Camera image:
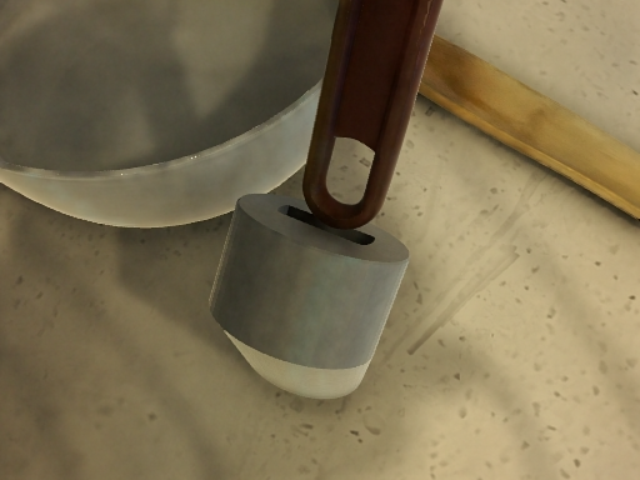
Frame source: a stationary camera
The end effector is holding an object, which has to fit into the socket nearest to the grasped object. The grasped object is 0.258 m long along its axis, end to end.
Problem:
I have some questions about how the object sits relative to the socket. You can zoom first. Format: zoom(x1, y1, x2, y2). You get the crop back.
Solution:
zoom(120, 10, 450, 340)
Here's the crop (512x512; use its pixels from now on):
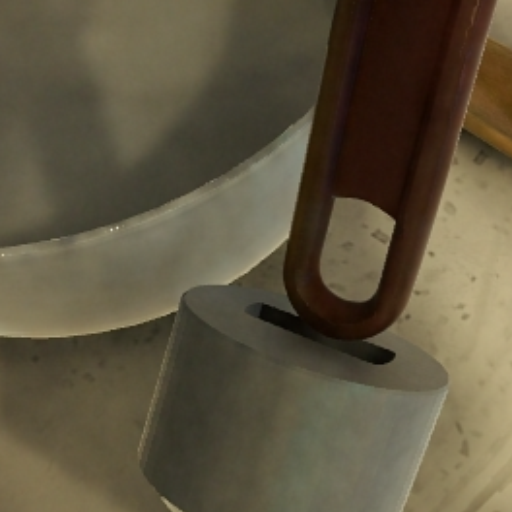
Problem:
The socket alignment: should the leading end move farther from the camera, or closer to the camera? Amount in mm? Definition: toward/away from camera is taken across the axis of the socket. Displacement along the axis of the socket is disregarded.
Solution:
farther, 3 mm
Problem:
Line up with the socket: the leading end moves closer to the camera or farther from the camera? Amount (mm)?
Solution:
farther, 3 mm
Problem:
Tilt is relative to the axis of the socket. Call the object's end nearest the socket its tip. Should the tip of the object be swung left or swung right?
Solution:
It should be swung left.
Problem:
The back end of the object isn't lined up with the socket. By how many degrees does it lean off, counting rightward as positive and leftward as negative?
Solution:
-4°
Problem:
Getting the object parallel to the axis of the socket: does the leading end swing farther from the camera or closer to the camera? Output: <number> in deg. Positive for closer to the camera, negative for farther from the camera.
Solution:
14
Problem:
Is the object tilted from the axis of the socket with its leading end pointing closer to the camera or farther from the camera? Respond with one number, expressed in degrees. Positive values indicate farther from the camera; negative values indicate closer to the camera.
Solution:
14
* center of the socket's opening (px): [318, 333]
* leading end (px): [333, 334]
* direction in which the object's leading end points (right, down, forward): [-0.21, 0.85, 0.48]
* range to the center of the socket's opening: 14.5 cm
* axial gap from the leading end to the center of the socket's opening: 1 mm
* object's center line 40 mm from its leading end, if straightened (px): [415, 86]
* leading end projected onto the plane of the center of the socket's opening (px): [330, 342]
